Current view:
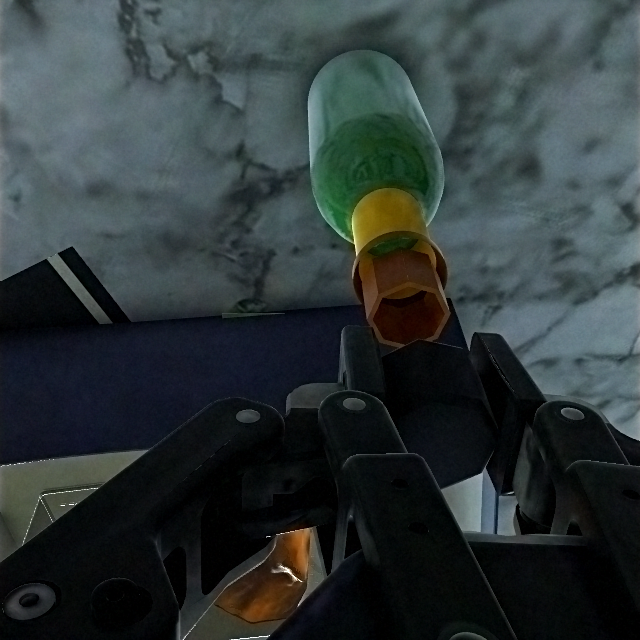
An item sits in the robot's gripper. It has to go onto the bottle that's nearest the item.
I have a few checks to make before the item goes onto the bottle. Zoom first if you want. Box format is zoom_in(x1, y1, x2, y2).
zoom_in(280, 210, 590, 520)
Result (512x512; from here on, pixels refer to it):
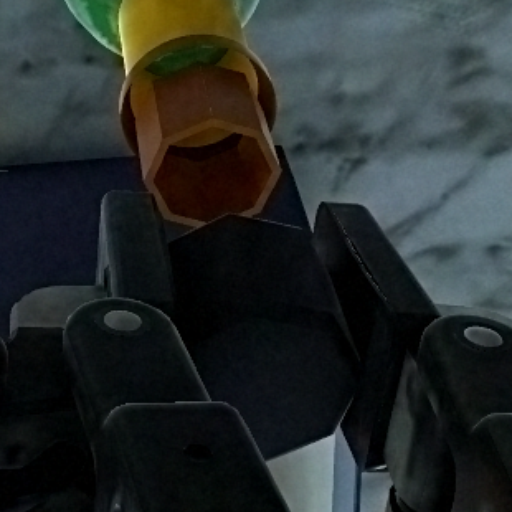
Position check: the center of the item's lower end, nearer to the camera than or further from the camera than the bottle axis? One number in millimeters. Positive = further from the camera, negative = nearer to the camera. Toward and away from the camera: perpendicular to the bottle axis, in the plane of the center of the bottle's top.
-1
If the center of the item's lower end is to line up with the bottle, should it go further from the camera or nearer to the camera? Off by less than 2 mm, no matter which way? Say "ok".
ok
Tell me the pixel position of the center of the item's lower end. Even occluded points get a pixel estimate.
(233, 288)
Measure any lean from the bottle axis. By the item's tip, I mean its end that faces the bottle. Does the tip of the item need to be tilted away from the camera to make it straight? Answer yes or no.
no
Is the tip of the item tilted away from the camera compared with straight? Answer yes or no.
yes
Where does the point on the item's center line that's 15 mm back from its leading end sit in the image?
(250, 357)
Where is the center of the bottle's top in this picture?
(212, 176)
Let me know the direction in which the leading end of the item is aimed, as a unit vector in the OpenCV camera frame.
[-0.02, -0.52, 0.85]
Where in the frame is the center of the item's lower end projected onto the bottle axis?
(239, 292)
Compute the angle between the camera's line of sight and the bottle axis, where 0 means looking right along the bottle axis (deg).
36
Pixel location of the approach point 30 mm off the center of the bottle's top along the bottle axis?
(240, 300)
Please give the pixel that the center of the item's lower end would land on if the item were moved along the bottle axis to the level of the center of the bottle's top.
(208, 172)
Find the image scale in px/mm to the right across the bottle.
6.3
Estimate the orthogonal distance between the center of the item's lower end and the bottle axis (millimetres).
1
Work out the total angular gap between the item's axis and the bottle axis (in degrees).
4
